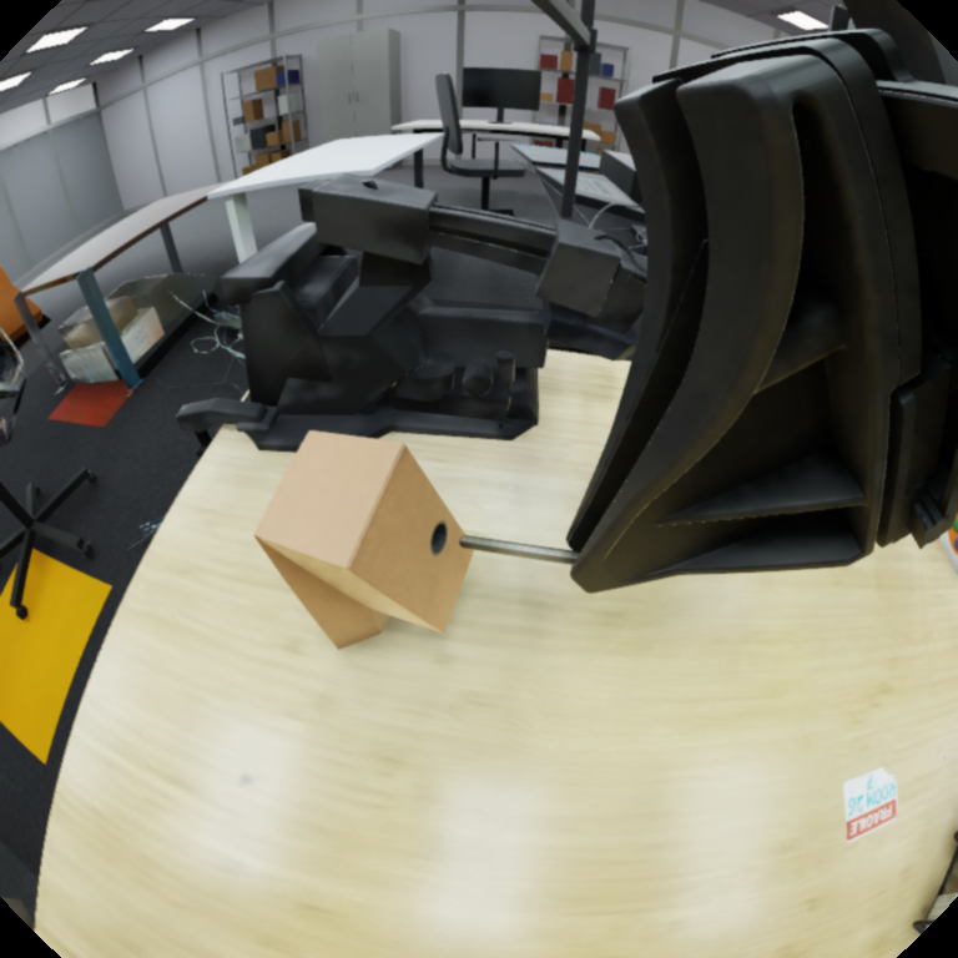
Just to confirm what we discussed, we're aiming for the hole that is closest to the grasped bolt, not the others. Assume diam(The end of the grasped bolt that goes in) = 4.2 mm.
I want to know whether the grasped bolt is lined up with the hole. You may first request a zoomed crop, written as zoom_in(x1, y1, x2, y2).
zoom_in(400, 450, 550, 600)
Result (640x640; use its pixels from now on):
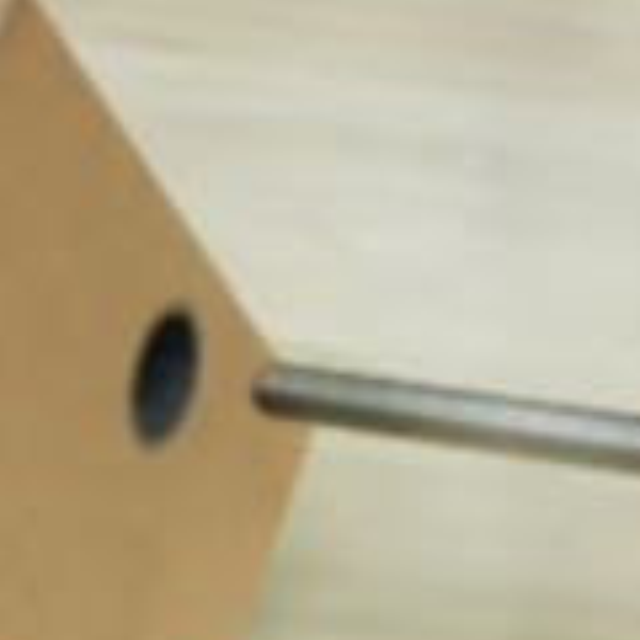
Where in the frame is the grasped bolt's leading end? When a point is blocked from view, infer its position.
(261, 387)
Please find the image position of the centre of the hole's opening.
(166, 375)
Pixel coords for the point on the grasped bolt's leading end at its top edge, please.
(265, 360)
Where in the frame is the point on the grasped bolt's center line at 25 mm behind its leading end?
(575, 436)
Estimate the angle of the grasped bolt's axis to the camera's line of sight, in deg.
64°
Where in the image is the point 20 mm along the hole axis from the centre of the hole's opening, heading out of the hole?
(405, 430)
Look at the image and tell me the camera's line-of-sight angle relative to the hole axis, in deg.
65°
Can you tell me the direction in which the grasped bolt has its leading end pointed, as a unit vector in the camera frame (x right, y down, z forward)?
[-0.91, -0.08, 0.41]
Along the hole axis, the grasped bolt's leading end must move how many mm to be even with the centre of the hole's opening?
8.1 mm
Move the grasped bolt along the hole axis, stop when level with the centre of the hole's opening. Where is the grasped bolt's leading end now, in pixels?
(167, 366)
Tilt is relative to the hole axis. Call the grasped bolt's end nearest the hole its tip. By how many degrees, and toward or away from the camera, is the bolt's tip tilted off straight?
3 degrees, away from the camera.
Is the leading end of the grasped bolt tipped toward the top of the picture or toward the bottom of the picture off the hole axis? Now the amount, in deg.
down, 3°
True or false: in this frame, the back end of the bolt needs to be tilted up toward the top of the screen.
False
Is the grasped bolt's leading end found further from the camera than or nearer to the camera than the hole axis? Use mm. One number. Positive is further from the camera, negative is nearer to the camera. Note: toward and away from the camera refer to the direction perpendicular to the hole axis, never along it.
-0.2
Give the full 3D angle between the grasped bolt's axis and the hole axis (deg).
5°
